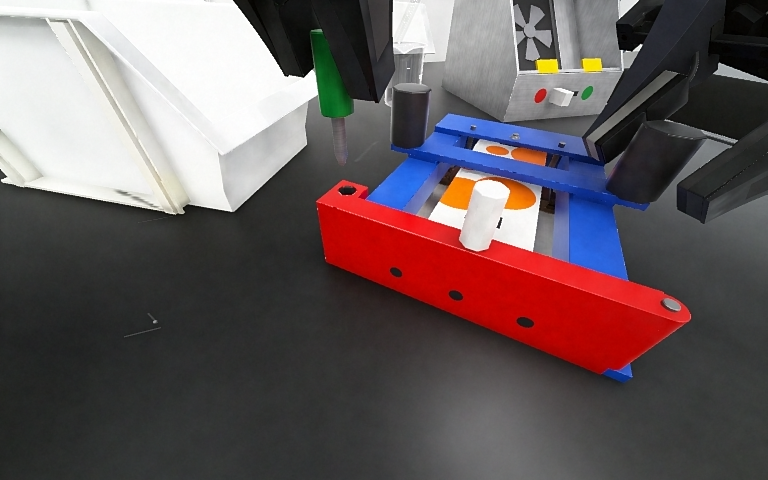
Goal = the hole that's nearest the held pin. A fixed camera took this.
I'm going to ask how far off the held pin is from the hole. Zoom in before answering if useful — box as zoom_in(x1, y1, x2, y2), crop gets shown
zoom_in(270, 70, 400, 200)
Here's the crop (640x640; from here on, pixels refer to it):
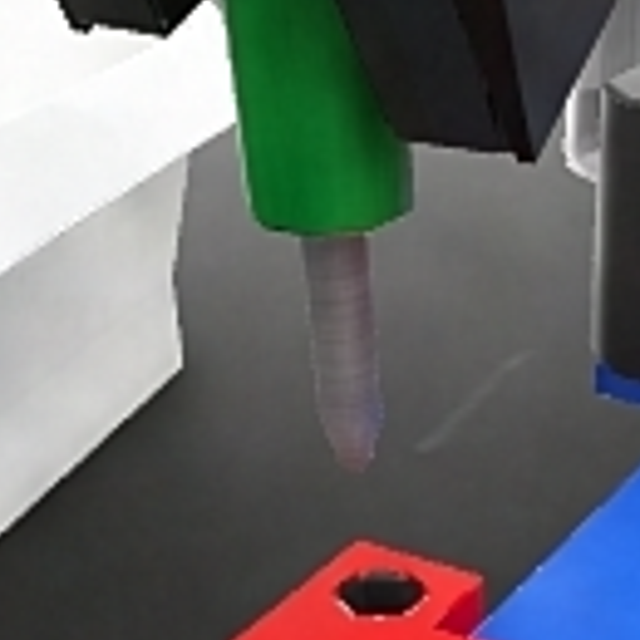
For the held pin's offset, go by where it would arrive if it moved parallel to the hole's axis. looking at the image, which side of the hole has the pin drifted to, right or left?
left
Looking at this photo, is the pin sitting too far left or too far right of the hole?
It's sitting too far left.
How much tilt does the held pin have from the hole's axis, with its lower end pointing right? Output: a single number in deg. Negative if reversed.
1
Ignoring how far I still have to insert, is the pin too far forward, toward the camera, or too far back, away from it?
It's too far back.
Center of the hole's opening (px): (381, 591)
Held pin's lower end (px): (355, 465)
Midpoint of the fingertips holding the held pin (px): (336, 29)
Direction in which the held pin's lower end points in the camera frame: [-0.01, 0.75, 0.66]
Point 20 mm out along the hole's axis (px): (369, 410)
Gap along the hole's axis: 12.9 mm
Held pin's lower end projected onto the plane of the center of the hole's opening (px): (364, 577)
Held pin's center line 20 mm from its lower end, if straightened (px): (339, 261)
